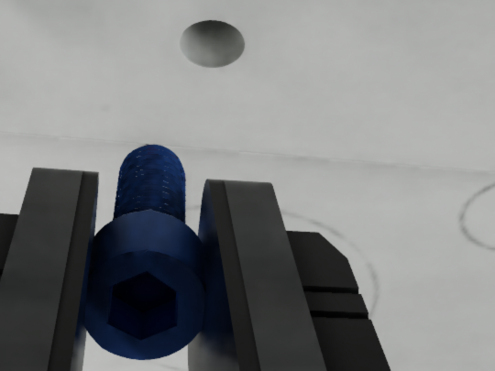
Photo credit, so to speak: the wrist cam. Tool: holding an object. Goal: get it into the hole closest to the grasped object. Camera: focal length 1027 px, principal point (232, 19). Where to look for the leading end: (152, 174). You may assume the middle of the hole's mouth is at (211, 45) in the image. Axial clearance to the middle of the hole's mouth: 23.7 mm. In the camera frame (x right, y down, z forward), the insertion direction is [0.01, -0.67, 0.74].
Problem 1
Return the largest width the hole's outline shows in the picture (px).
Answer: 64 px
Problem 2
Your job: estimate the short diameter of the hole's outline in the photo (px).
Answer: 46 px
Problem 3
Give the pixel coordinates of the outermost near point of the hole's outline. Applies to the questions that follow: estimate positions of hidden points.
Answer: (213, 21)
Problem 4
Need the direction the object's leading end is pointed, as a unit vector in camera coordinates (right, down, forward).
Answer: [-0.04, -0.31, 0.95]
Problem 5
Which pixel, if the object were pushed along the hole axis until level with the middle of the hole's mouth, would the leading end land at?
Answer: (163, 42)
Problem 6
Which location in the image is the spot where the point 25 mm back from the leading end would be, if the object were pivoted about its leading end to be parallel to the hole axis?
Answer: (137, 360)
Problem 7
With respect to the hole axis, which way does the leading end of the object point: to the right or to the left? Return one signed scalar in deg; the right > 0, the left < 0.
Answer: -1
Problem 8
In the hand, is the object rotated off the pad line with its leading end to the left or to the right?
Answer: right
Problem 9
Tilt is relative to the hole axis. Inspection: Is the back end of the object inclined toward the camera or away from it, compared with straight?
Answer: The back end is inclined 24° toward the camera.
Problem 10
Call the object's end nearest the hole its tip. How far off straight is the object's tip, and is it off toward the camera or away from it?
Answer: 24°, away from the camera
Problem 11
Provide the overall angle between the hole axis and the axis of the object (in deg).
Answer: 24°
